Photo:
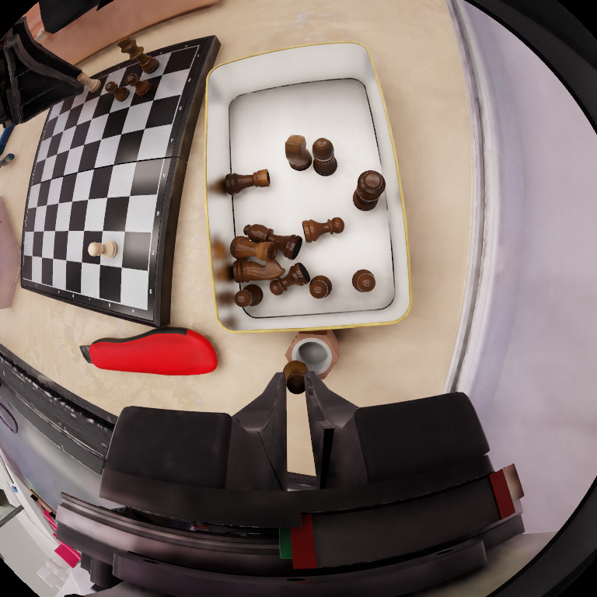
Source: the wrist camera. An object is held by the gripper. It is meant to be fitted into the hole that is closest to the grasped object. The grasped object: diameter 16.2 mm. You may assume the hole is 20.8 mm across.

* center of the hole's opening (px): x=311, y=357
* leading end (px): x=295, y=371
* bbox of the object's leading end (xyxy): [283, 359, 308, 383]
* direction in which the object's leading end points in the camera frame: [-0.05, -0.03, 1.00]
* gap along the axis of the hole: 6 mm
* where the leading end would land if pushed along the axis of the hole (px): x=297, y=368

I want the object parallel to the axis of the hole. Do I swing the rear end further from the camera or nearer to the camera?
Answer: further

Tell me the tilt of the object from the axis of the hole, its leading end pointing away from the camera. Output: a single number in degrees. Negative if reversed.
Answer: 9

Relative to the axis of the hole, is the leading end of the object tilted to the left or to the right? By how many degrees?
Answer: left, 9°

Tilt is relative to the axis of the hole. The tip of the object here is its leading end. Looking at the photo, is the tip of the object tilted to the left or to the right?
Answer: To the left.

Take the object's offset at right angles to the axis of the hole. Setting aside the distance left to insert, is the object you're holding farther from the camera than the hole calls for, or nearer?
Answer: Farther

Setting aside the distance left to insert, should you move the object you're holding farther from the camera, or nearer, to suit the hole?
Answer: Nearer

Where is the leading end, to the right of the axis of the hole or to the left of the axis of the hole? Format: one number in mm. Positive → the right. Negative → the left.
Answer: -7

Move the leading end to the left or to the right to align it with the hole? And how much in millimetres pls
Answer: right, 7 mm
